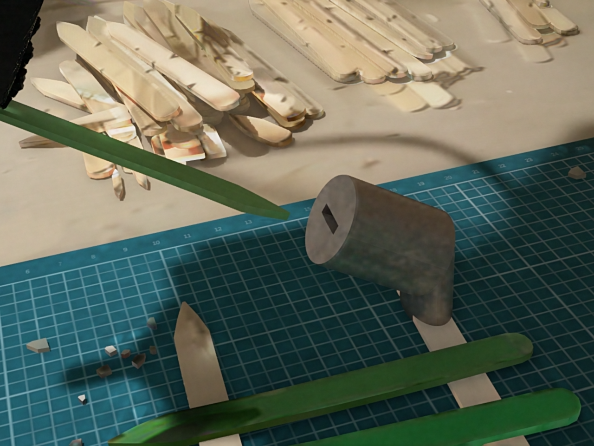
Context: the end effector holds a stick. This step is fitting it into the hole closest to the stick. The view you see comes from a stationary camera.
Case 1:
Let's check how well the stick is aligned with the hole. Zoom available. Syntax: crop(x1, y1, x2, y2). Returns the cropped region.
crop(160, 60, 430, 330)
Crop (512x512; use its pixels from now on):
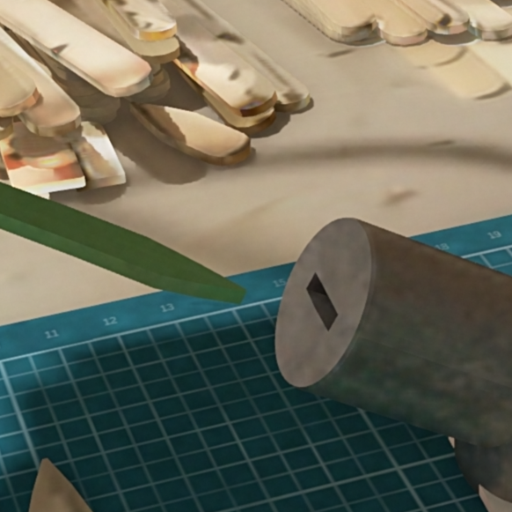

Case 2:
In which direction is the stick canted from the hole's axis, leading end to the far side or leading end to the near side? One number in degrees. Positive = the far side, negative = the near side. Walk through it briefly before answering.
If it were straight, the stick would be seen about 65° from end-on
It's seen about 66° from end-on
Its back end leans 66 - 65 = 1° to the far side, so its leading end points to the near side
Answer: -1

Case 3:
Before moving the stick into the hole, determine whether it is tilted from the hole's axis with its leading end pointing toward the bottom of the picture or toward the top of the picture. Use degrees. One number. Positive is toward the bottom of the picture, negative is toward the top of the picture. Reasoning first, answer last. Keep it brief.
Leading end at [243, 296]
30 mm back along its center line: [45, 223]
If it were straight, that would be at [44, 229]
The difference has a component of 6.6 px toward the top of the picture
At about 7.73 px/mm, that's 6.6 / 7.73 = 0.9 mm
Its back end leans asin(0.9 / 30) = 2° that way, so its leading end points toward the bottom of the picture
Answer: 2

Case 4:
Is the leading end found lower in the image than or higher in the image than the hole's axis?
lower

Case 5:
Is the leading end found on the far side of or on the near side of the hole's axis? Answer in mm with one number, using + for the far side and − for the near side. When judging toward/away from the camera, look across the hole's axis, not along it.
8.0

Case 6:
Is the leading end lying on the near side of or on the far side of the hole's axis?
far side
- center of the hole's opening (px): [321, 301]
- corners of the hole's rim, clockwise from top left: [315, 271], [338, 314], [327, 333], [305, 289]
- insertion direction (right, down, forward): [0.85, 0.29, 0.43]
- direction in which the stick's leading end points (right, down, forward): [0.85, 0.31, 0.42]
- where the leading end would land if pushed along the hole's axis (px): [289, 312]
